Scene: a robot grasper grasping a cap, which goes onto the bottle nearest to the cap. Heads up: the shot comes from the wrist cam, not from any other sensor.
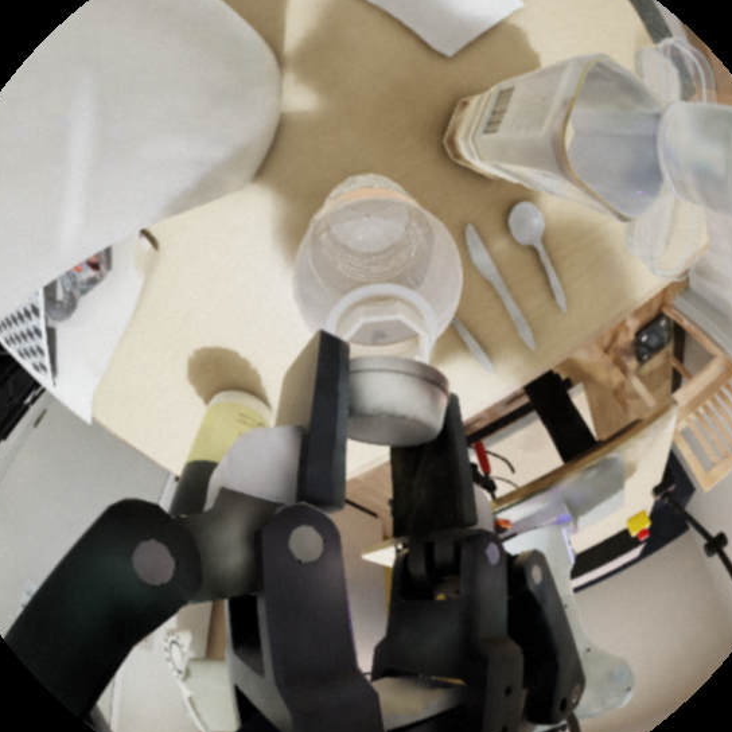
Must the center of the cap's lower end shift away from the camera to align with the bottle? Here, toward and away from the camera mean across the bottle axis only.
no

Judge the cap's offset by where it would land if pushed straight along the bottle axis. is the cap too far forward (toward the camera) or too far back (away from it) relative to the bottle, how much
too far back, 3.7 mm

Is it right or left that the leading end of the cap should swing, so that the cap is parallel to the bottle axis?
left

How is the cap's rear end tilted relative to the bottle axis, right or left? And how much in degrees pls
11° left

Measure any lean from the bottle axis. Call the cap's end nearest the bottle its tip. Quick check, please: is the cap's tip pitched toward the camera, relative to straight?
Yes

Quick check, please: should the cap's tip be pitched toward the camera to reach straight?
No
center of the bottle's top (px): [384, 355]
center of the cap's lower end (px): [387, 387]
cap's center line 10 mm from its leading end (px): [382, 426]
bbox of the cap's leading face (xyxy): [325, 354, 449, 410]
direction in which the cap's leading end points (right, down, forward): [0.11, -0.86, 0.49]
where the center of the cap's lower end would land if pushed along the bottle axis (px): [384, 366]
